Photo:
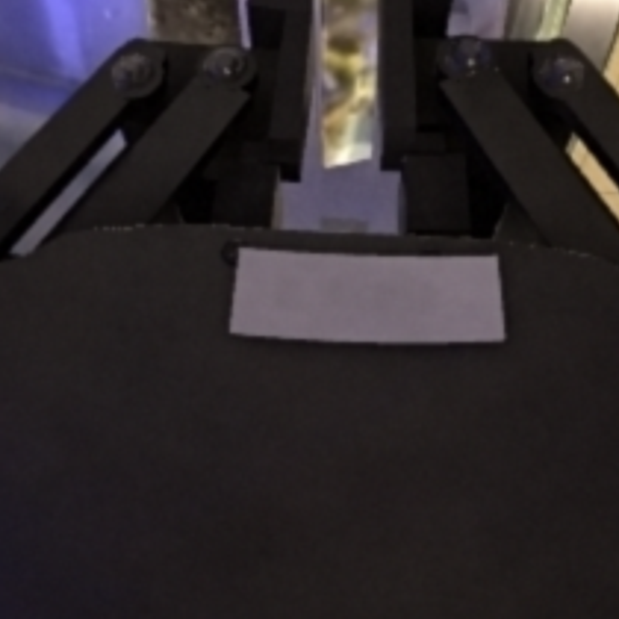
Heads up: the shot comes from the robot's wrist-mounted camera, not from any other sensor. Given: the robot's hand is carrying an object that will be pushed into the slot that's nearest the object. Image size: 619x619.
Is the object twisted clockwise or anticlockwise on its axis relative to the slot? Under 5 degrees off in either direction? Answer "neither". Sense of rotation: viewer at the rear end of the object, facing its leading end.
anticlockwise

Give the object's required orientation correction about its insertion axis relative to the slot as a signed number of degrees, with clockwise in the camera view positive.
25°

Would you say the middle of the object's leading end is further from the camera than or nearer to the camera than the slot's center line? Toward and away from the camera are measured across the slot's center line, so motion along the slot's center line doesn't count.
nearer

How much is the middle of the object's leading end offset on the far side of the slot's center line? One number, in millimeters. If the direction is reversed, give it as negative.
-6.1
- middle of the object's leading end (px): [347, 160]
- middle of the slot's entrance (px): [343, 224]
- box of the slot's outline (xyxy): [317, 216, 369, 233]
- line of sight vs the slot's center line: 36 degrees
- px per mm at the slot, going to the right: 4.7
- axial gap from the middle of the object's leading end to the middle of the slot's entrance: 28.2 mm
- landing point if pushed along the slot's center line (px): [351, 247]
